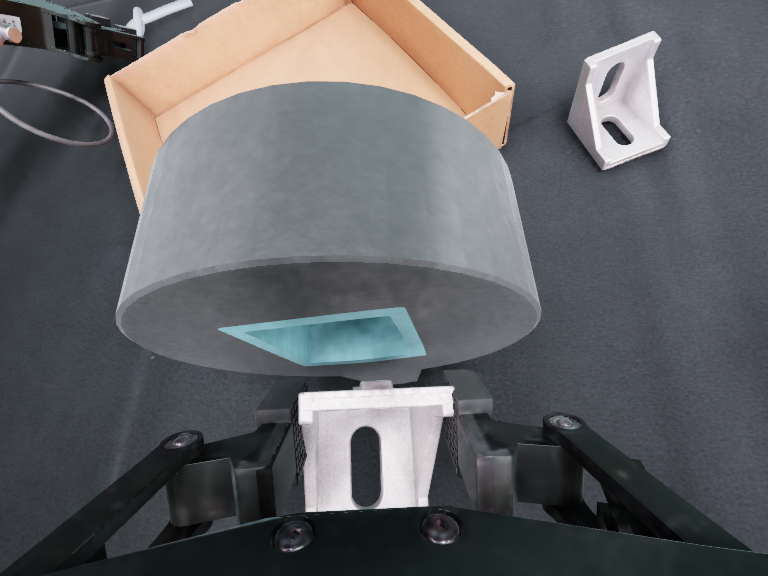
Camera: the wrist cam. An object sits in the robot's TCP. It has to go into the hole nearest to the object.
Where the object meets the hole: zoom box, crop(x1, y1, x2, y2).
crop(200, 176, 600, 576)
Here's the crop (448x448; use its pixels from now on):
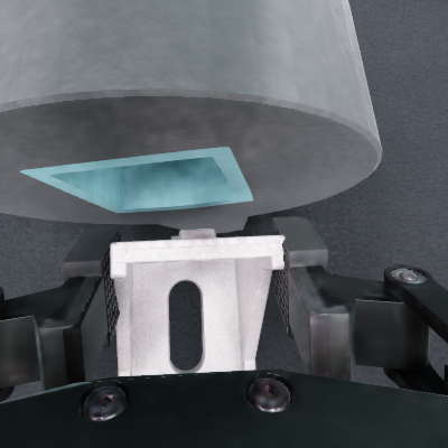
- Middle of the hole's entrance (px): (159, 189)
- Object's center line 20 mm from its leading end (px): (192, 321)
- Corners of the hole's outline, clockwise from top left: (47, 174), (212, 156), (240, 200), (125, 210)
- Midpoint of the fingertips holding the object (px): (197, 264)
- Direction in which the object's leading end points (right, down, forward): [-0.05, -0.96, 0.29]
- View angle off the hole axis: 76 degrees
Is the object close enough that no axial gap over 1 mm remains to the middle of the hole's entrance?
No
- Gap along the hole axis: 11 mm
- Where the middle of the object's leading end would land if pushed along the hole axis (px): (187, 189)
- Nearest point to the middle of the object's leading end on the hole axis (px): (159, 233)
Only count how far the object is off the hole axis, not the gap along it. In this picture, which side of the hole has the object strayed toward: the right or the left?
It has strayed toward the right.
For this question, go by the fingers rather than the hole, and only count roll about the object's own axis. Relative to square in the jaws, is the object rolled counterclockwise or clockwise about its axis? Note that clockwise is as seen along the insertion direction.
Clockwise
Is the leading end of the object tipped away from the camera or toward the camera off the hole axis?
Toward
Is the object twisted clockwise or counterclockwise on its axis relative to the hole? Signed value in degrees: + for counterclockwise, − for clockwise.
-20
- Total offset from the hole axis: 7 mm
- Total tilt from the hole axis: 6 degrees
